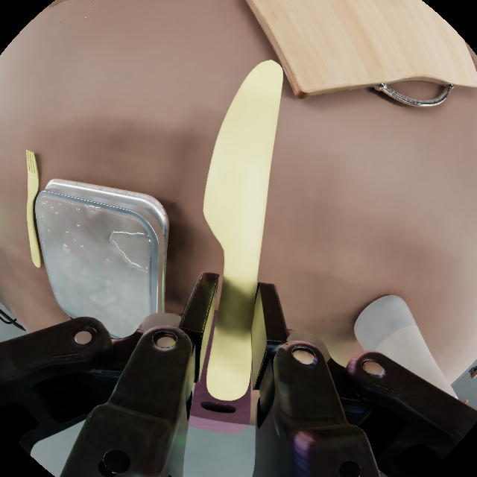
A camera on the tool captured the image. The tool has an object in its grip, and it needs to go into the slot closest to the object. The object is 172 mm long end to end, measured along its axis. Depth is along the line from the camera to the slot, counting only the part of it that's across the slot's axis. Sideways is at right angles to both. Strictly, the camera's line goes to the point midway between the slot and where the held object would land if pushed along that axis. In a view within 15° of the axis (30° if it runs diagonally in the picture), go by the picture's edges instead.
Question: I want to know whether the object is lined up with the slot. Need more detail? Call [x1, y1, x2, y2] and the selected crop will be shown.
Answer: [180, 270, 350, 440]
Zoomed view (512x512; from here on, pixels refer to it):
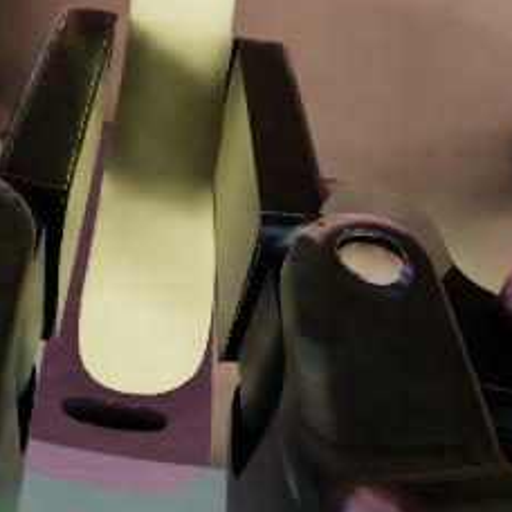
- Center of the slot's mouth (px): [115, 414]
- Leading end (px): [136, 389]
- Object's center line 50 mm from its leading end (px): [160, 214]
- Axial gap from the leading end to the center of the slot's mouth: 1.9 cm
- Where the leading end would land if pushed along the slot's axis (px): [114, 415]
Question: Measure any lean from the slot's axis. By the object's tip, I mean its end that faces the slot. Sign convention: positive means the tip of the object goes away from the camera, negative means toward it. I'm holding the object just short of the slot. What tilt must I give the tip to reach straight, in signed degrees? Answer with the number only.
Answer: 4
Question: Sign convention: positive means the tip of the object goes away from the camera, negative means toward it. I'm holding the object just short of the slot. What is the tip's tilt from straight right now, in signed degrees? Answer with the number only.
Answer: -4
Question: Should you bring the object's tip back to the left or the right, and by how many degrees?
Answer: The left, 15°
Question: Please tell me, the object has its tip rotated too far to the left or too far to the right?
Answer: Too far to the right.
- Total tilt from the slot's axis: 16°
